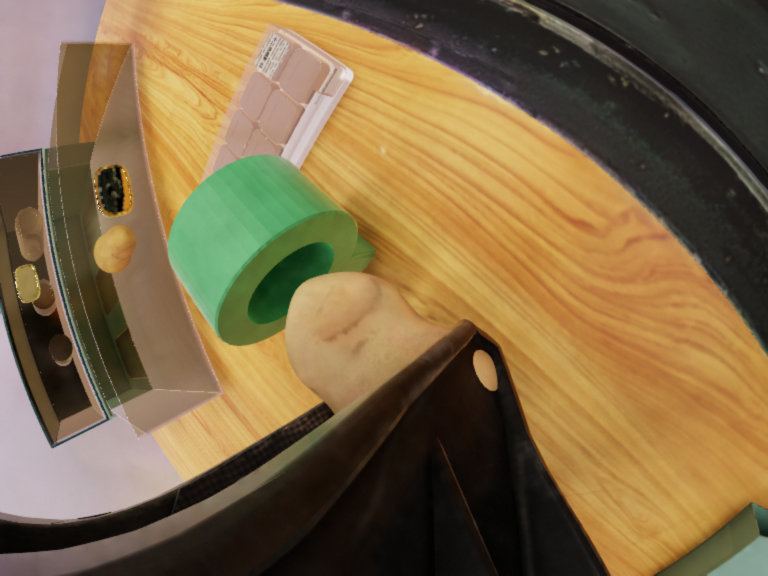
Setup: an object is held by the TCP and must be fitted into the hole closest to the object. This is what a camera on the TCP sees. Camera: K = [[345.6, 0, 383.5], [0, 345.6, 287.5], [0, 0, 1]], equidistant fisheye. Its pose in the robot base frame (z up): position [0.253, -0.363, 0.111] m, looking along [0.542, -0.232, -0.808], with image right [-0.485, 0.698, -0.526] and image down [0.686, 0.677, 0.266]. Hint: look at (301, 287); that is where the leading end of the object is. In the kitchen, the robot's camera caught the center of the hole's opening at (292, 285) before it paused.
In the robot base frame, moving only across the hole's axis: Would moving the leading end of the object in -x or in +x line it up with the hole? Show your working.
Move right ≈ -1.5 mm, along [-0.71, 0.00, -0.70]
Move away from the camera ≈ 12.8 mm, along [0.70, 0.00, -0.71]
x: -1.5 × -0.71 + 12.8 × 0.7 = 10.0 mm
Final answer: +x

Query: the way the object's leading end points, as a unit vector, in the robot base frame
[0.01, -1.00, 0.02]

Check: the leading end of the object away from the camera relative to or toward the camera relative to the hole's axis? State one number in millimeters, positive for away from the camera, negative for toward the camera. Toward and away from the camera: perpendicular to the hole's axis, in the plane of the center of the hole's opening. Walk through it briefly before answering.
Leading end at (301, 287), hole at (292, 285)
Gap along the axis ≈ 7.8 mm
Pushed straight in, it lands at (283, 266)
Its miss has a component of 19.8 px toward the camera
Scale that way ≈ 1.55 px/mm
Offset = 19.8 / 1.55 = 12.8 mm
Final answer: -12.8

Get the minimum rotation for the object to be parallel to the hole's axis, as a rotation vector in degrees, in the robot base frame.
[1, 0, 0]

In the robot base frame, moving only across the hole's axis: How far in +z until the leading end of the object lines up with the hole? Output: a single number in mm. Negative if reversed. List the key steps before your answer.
Move right ≈ -1.5 mm, along [-0.71, 0.00, -0.70]
Move away from the camera ≈ 12.8 mm, along [0.70, 0.00, -0.71]
z: -1.5 × -0.7 + 12.8 × -0.71 = -8.0 mm
Final answer: -8.0

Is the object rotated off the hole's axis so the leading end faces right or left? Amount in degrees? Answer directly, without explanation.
1 degree left
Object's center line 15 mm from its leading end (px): (341, 328)
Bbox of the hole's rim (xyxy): [247, 242, 333, 323]
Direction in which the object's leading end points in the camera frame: [-0.71, -0.67, 0.22]
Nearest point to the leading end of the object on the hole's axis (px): (309, 303)
